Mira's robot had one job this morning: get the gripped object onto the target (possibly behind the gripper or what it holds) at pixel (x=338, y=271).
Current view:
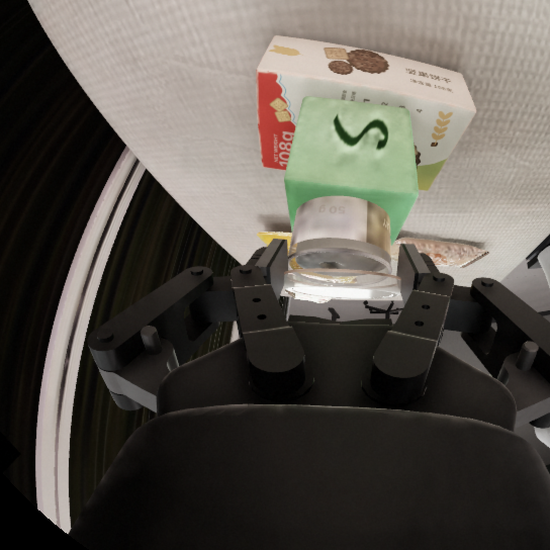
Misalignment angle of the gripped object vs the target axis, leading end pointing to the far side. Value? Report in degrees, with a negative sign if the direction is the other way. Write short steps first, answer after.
If it were straight, the gripped object would be seen about 73° from end-on
It's seen about 82° from end-on
Its back end leans 82 - 73 = 9° to the far side, so its leading end points to the near side
Answer: -9
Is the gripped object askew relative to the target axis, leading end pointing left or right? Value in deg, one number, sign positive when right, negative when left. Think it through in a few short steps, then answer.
Leading end at (343, 279)
10 mm back along its center line: (341, 298)
If it were straight, that would be at (341, 297)
The difference has a component of 0.3 px right
At about 1.94 px/mm, that's 0.3 / 1.94 = 0.2 mm
Its back end leans asin(0.2 / 10) = 1° that way, so its leading end points left
Answer: -1
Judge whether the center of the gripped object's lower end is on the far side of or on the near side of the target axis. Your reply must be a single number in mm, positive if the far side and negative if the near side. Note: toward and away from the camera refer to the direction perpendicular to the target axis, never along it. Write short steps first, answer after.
Leading end at (343, 279), target at (338, 271)
Gap along the axis ≈ 6.0 mm
Pushed straight on, it lands at (343, 268)
Its miss has a component of 3.4 px to the near side
Scale that way ≈ 0.59 px/mm
Offset = 3.4 / 0.59 = 5.8 mm
Answer: -5.8
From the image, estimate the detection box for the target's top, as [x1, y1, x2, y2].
[285, 251, 392, 287]
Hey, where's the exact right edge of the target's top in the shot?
(392, 274)
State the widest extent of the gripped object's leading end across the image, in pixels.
120 px
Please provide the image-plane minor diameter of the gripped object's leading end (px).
18 px
